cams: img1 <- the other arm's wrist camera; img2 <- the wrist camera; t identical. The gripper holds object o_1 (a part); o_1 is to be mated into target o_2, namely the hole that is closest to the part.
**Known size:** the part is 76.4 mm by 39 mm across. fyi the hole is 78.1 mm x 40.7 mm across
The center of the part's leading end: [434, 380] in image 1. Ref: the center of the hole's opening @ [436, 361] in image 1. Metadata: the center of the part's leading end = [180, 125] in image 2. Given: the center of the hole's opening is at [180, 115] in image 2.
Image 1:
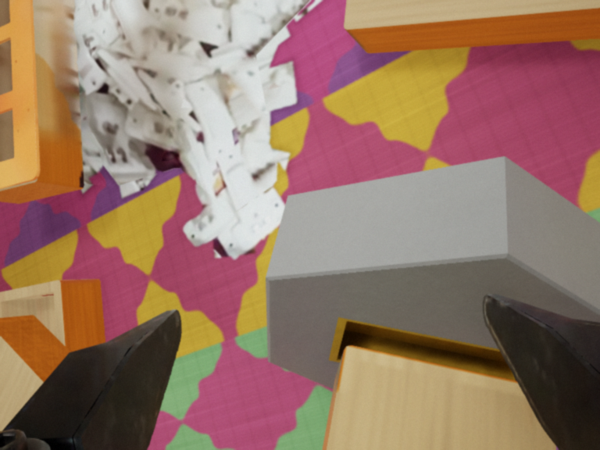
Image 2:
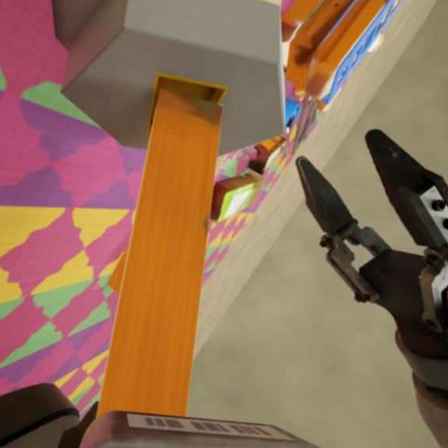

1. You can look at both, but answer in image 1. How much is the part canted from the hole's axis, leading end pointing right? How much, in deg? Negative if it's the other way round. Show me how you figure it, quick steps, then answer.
Leading end at [434, 380]
20 mm back along its center line: [430, 432]
If it were straight, that would be at [432, 431]
The difference has a component of 1.4 px left
At about 2.77 px/mm, that's 1.4 / 2.77 = 0.5 mm
Its back end leans asin(0.5 / 20) = 1° that way, so its leading end points right
Answer: +1
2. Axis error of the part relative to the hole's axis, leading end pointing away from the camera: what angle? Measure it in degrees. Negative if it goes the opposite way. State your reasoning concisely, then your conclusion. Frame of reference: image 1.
If it were straight, the part would be seen about 69° from end-on
It's seen about 72° from end-on
Its back end leans 72 - 69 = 3° away from the camera, so its leading end points toward the camera
Answer: -3
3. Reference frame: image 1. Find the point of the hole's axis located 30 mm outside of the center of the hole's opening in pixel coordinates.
[432, 437]
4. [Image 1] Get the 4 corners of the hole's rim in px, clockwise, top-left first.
[346, 321], [555, 362], [515, 397], [336, 360]
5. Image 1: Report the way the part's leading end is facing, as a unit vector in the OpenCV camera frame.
[0.21, -0.83, 0.52]
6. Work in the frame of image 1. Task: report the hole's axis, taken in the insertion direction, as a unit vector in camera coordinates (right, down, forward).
[0.20, -0.80, 0.57]
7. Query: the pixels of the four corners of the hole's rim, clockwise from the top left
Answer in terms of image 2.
[158, 75], [225, 89], [196, 142], [147, 134]
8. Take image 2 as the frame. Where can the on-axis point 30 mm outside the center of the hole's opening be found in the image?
[177, 154]
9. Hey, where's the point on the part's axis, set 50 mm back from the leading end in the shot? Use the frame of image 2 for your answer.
[170, 192]
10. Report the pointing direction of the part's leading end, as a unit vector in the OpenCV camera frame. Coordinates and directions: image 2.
[0.13, -0.95, 0.30]
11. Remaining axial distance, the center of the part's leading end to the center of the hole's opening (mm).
8.3 mm
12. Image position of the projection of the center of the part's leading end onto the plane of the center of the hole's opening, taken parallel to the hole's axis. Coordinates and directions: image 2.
[181, 115]
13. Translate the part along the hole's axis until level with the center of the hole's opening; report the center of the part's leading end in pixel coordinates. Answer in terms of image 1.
[436, 360]
